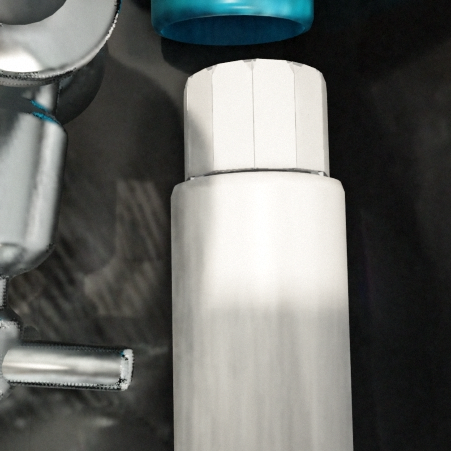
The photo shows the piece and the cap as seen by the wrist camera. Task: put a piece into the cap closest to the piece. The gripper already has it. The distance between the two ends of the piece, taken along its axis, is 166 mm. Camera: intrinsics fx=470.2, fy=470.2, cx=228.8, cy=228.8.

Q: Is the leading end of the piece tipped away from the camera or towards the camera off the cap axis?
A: away
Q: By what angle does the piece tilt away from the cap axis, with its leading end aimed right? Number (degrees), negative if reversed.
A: 0
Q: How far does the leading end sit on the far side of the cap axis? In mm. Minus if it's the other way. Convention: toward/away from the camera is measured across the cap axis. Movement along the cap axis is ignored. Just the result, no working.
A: -7.4
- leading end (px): x=254, y=87
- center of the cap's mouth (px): x=232, y=31
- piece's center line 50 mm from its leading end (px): x=259, y=299
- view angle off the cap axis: 79 deg
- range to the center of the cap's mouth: 12.6 cm
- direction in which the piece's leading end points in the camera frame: [-0.02, -1.00, 0.05]
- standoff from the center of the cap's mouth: 14.0 mm
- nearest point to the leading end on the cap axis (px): x=233, y=90
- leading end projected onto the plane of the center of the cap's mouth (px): x=253, y=24
